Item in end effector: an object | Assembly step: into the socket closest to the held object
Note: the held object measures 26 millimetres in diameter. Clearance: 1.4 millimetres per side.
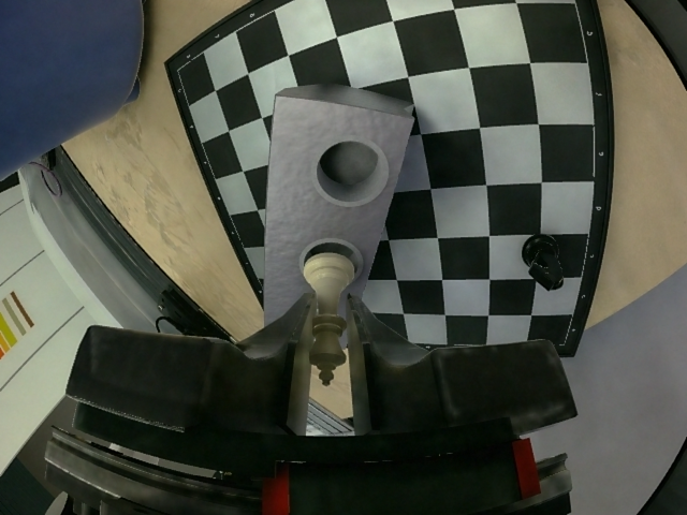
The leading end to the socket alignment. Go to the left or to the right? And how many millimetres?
1.0 mm right
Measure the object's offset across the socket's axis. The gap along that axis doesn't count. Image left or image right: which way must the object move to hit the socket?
Image right
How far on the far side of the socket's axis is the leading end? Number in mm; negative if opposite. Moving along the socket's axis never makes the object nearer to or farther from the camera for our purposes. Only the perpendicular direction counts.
0.3
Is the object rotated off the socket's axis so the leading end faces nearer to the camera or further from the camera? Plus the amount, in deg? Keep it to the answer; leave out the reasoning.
10° nearer
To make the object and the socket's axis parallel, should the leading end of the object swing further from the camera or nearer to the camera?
further
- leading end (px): [329, 269]
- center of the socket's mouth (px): [331, 264]
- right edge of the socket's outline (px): [358, 265]
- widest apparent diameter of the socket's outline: 55 px
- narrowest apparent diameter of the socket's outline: 42 px
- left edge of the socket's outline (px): [303, 263]
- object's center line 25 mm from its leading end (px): [327, 310]
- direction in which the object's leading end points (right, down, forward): [-0.01, -0.75, 0.67]
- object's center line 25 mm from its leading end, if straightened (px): [327, 304]
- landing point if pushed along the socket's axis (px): [329, 265]
